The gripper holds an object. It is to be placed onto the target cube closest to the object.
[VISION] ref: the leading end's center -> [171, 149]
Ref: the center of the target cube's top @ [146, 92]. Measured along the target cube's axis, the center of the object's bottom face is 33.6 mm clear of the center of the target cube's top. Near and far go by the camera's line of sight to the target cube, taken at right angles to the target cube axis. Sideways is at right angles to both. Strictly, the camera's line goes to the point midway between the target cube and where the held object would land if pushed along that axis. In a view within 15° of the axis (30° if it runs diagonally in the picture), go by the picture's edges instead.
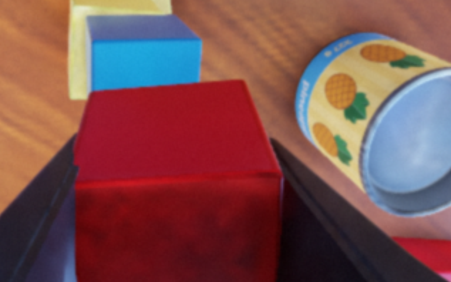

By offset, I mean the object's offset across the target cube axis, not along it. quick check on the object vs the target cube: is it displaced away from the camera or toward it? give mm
toward the camera, 1.6 mm

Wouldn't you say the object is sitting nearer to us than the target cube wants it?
Yes

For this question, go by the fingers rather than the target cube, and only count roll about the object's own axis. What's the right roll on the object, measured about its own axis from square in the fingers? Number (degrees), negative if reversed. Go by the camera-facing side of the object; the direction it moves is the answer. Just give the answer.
-6.5

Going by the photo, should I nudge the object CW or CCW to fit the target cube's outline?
Nudge it 6.4° CW.

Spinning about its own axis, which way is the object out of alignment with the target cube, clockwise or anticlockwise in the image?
It's out anticlockwise.

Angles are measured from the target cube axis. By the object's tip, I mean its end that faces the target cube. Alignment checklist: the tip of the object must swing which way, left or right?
left

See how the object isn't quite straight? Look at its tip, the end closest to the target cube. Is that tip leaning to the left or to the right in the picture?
Right

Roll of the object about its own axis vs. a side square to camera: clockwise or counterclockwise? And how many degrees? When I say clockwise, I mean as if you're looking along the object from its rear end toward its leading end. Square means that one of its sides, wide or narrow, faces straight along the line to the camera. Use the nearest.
0.7 deg counterclockwise

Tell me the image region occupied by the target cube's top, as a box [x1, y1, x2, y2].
[90, 37, 203, 145]

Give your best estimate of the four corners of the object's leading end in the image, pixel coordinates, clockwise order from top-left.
[87, 88], [247, 77], [246, 203], [105, 212]

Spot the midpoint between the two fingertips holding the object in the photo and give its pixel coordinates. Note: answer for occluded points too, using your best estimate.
[167, 148]

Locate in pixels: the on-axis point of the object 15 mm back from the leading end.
[173, 198]

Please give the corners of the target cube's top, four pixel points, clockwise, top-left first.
[90, 40], [203, 37], [196, 139], [92, 145]

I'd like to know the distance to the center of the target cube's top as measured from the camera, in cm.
12.8 cm

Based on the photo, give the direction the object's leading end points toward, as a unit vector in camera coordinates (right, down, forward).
[0.00, -0.42, 0.91]

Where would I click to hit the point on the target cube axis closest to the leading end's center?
[176, 155]

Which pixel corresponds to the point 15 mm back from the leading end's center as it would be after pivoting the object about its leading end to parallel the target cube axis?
[190, 192]

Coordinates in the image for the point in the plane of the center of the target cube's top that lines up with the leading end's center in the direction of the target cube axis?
[142, 88]

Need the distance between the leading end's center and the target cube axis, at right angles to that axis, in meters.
0.0017
